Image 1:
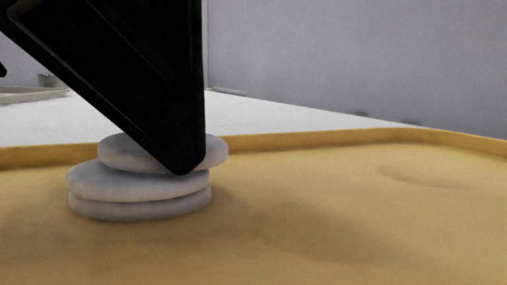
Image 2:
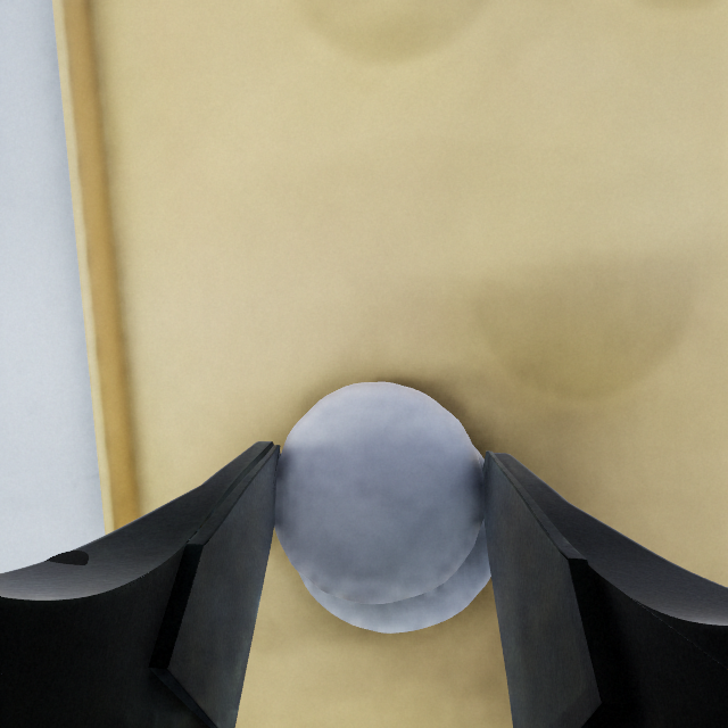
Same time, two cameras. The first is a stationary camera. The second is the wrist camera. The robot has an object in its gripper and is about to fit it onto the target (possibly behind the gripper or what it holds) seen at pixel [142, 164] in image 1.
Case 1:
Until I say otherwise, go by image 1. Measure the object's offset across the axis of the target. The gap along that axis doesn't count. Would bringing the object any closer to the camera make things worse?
No
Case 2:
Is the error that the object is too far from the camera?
Yes
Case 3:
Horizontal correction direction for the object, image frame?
left
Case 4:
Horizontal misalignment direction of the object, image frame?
right
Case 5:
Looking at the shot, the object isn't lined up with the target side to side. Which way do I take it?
Left
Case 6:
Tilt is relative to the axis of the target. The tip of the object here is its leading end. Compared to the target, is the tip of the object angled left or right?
Left.
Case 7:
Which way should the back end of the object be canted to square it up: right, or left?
It should be canted left.
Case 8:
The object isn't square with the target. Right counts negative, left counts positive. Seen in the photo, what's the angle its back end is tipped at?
-2°
